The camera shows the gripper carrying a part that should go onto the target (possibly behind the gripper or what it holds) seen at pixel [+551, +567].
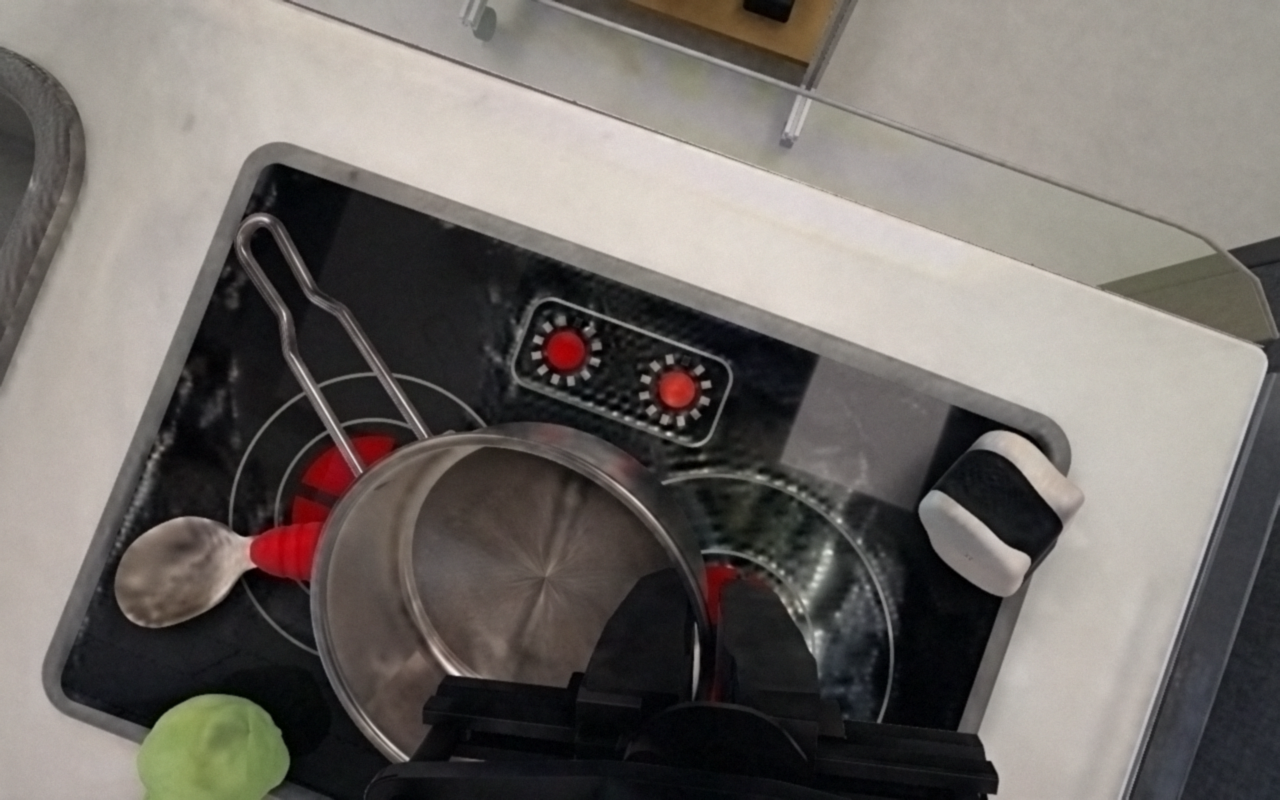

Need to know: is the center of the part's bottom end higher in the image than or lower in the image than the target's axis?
Higher
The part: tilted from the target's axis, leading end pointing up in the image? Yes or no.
Yes
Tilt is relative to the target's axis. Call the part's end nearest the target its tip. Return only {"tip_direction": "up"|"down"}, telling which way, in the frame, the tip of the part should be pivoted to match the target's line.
{"tip_direction": "down"}
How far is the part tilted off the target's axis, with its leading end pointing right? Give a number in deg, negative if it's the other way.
10
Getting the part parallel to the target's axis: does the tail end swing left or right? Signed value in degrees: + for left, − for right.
-10
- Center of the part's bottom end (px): [546, 576]
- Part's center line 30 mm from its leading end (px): [503, 638]
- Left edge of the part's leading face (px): [401, 562]
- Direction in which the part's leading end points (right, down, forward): [0.19, -0.22, 0.96]
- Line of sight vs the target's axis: 14°
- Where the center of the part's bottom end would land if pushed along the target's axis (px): [559, 558]
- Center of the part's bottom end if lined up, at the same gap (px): [537, 585]
